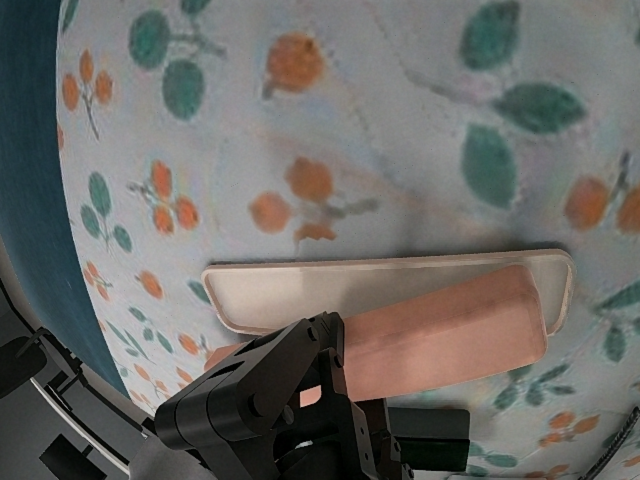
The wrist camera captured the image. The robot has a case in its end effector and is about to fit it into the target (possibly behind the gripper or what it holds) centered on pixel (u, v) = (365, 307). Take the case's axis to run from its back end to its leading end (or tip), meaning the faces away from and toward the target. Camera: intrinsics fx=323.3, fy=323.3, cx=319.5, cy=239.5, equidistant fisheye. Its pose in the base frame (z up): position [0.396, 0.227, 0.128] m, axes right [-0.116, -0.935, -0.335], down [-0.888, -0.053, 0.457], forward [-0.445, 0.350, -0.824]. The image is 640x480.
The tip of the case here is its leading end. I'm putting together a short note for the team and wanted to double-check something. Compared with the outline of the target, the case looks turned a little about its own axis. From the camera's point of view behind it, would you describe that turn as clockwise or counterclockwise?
Counterclockwise
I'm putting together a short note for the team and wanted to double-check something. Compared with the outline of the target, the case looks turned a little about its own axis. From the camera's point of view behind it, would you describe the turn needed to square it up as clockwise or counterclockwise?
Clockwise
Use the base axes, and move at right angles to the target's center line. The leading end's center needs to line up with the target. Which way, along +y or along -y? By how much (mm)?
8 mm -y
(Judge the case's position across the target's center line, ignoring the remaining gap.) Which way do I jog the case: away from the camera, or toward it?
toward
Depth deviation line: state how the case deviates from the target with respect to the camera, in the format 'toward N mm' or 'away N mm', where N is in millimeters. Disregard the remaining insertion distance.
away 28 mm
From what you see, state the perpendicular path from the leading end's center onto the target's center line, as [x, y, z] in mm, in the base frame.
[26.7, -8.0, 0.0]
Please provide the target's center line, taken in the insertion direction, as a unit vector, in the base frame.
[0.00, 0.00, -1.00]
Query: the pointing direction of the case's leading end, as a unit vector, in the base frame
[-0.07, 0.02, -1.00]
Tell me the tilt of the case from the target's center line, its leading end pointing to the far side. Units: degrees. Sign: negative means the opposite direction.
4.0
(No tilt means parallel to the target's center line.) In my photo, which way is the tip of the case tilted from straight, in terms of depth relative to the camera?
Away from the camera
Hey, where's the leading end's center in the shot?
(348, 353)
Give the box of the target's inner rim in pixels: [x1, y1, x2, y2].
[199, 257, 574, 335]
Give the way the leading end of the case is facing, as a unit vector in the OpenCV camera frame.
[0.32, -0.40, 0.86]
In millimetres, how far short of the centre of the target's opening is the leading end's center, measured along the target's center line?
8 mm
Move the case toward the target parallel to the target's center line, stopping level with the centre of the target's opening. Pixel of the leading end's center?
(352, 343)
